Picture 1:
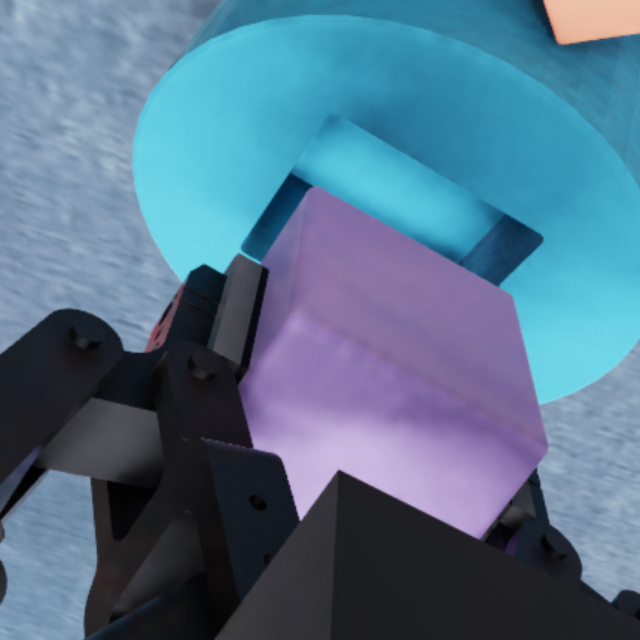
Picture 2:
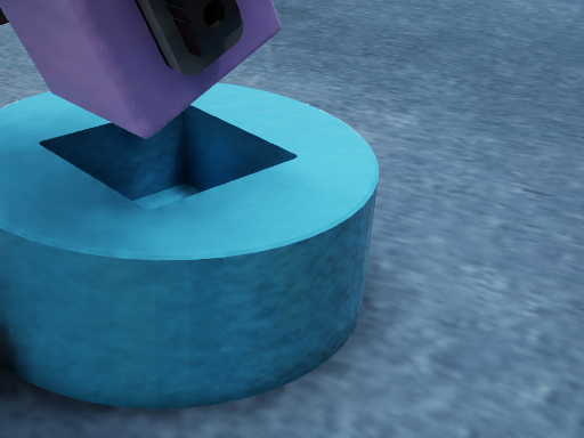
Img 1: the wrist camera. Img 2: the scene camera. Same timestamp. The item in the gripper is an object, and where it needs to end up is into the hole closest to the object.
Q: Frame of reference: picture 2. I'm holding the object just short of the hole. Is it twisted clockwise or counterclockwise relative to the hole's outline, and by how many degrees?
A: Clockwise, 2 degrees.
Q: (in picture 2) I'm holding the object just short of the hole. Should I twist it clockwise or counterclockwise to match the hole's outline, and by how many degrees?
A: Counterclockwise, 2 degrees.
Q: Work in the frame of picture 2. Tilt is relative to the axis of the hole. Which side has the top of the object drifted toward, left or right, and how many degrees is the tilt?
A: Left, 23°
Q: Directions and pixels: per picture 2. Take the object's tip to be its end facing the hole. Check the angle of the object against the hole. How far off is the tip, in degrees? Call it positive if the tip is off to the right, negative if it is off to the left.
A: +23°
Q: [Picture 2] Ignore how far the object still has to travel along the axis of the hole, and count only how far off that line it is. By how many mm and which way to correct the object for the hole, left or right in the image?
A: 1.2 mm right
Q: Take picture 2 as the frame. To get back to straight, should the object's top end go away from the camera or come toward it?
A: Away
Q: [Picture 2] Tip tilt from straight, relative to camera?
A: 13° away from the camera.
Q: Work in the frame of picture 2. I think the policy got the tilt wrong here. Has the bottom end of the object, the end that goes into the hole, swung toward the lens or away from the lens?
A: away
